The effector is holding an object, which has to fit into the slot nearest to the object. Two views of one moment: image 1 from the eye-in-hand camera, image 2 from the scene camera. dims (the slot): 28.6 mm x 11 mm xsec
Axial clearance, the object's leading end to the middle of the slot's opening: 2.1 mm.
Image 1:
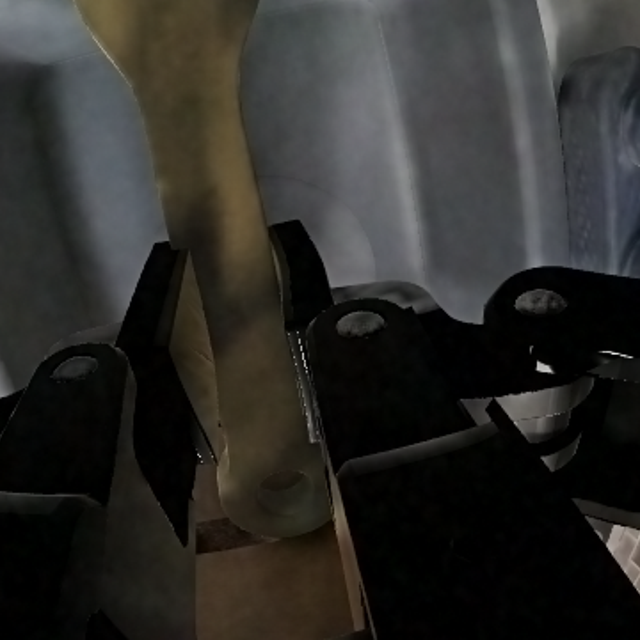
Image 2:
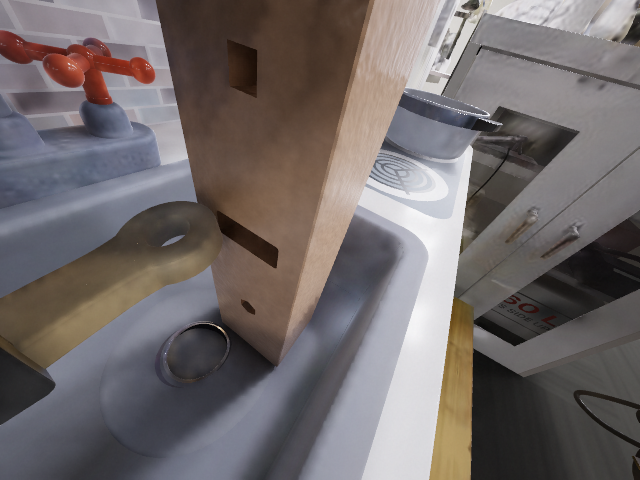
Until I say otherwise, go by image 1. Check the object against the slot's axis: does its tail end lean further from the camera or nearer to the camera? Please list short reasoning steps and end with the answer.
Leading end at (295, 523)
50 mm back along its center line: (246, 343)
If it were straight, that would be at (241, 361)
The difference has a component of 18.1 px further from the camera
At about 2.66 px/mm, that's 18.1 / 2.66 = 6.8 mm
Its tail end leans asin(6.8 / 50) = 8° that way, so its leading end points nearer to the camera
Answer: Further
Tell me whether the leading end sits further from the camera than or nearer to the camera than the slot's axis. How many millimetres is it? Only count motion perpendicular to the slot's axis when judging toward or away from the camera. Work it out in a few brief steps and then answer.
Image 1: leading end at (295, 523), slot at (234, 532)
Image 2: leading end at (210, 216), slot at (246, 239)
Let g be the gap along the axis, d the offset away from image 1's camera, and s the offset to the right in image 1
s ≈ 14.1 mm
In image 1 it looks -3.9 mm out along the axis: 0.64 g + 0.77 d - 0.07 s = -3.9
In image 2 it looks -13.9 mm across the axis (down is positive): 0.72 d - 0.7 s = -13.9
Solving: g = 2.2 mm, d = -5.6 mm
Answer: Nearer, 5.6 mm
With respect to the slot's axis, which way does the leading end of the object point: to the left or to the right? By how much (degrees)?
Left, 3°
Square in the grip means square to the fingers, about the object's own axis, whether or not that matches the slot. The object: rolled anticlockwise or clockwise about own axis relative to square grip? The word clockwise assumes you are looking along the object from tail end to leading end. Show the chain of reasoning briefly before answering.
Across its leading end, its midline runs from (270, 530) to (321, 516)
Square in the fingers, that would run from (269, 528) to (321, 518)
So it's rolled about 6° anticlockwise
Answer: Anticlockwise
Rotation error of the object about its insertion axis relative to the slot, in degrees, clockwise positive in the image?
-4
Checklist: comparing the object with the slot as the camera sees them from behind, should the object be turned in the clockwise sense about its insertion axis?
Yes
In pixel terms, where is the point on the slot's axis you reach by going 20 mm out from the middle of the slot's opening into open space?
(210, 481)
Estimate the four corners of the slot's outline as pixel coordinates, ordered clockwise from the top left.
(177, 524), (289, 504), (296, 536), (176, 556)
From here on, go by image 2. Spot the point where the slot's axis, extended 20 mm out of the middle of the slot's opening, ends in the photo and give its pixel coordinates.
(196, 274)
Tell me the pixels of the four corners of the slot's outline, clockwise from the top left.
(216, 208), (279, 249), (276, 269), (219, 231)
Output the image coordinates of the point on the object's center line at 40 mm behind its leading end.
(76, 299)
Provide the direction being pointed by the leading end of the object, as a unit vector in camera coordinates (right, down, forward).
[0.56, -0.59, 0.58]
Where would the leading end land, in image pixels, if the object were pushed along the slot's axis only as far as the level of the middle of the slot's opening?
(215, 213)
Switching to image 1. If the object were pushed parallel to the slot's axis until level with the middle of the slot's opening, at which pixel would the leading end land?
(297, 528)
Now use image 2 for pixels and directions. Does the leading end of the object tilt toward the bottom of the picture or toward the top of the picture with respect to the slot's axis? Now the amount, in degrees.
Up, 4°
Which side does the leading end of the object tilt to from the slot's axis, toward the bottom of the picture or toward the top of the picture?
Up
